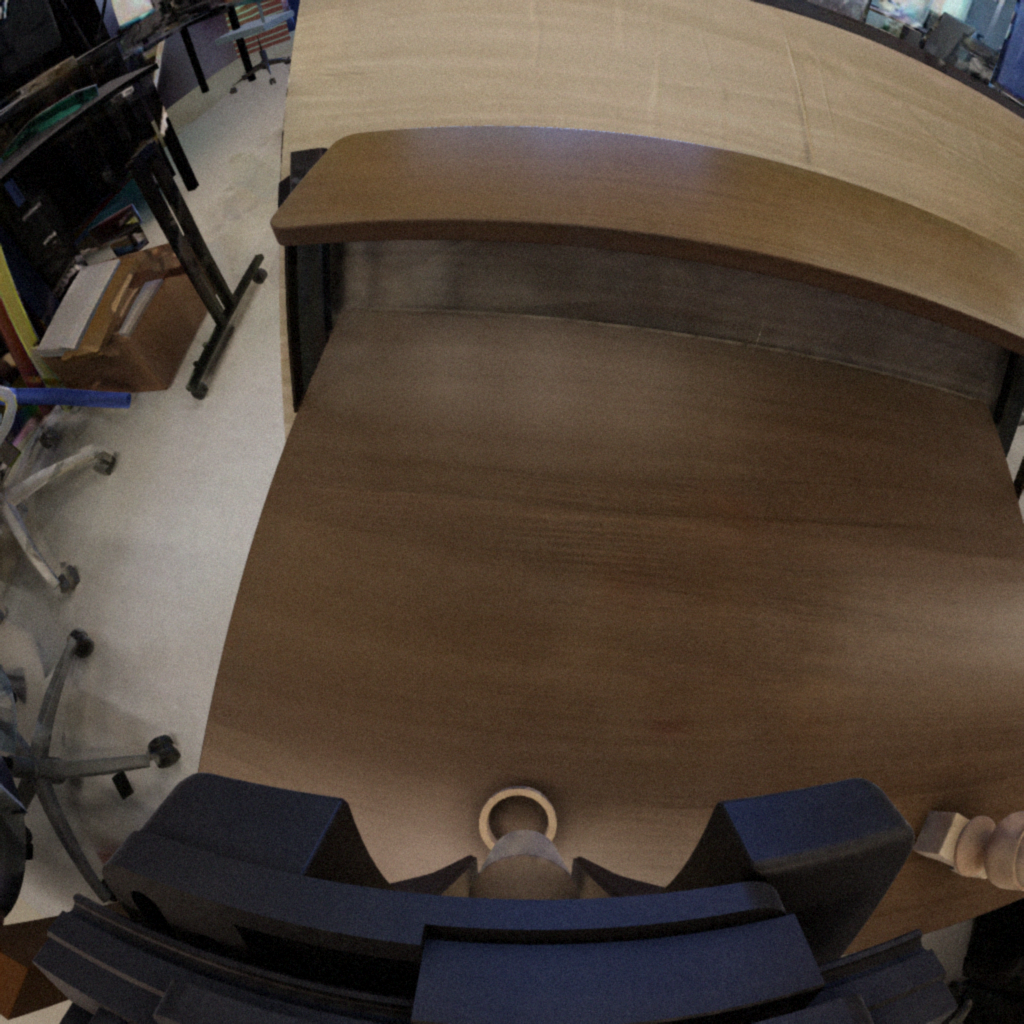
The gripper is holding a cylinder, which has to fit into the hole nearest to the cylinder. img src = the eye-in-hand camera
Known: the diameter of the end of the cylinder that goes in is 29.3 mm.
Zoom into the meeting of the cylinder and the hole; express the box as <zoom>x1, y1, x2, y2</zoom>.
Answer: <zoom>430, 790, 660, 1020</zoom>
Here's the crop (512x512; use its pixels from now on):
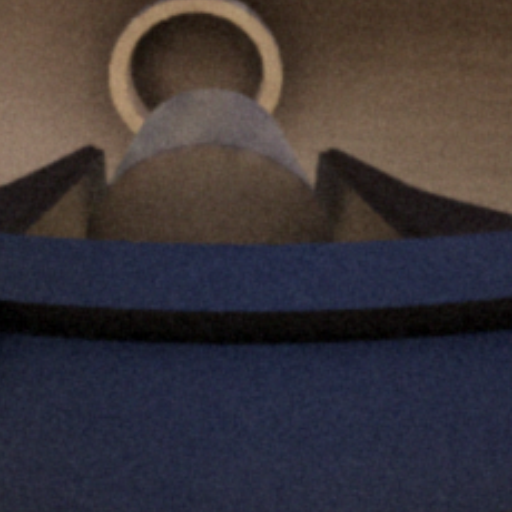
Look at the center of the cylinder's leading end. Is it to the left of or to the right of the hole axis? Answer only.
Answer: right
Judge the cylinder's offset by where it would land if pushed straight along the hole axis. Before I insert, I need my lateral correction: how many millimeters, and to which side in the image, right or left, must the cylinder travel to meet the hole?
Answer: 4.2 mm, left
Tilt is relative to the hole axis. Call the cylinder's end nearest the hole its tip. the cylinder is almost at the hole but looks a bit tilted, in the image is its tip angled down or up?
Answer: its tip is angled down.
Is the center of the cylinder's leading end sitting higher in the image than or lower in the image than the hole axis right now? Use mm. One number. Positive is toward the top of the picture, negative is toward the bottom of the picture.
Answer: -7.6
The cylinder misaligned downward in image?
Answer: Yes
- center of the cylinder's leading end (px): [210, 160]
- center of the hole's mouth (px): [195, 77]
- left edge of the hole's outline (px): [125, 76]
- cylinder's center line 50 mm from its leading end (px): [210, 206]
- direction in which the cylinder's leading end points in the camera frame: [0.02, 0.50, 0.87]
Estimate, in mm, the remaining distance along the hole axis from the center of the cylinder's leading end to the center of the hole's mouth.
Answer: Hard to tell from nearly end-on: roughly 39 to 69 mm. A side view would help.
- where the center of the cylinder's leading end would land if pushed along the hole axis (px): [213, 107]
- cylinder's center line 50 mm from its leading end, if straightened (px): [205, 233]
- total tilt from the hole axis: 5°
